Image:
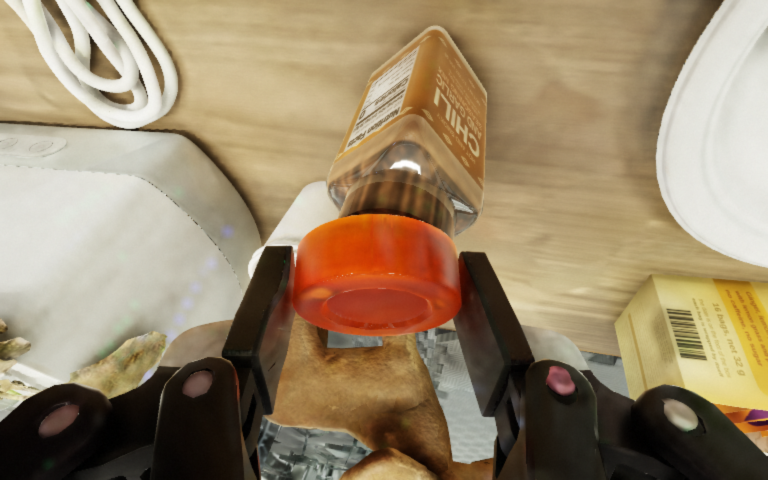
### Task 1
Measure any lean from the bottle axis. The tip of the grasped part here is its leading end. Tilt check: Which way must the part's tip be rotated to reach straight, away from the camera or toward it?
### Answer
The tip must be rotated 7° away from the camera.
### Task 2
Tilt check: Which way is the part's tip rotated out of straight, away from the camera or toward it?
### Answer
The tip is rotated 7° toward the camera.
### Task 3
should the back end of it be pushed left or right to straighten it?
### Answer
left
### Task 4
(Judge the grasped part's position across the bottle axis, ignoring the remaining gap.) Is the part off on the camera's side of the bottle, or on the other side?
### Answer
the camera's side
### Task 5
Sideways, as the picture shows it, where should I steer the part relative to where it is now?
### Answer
Further right
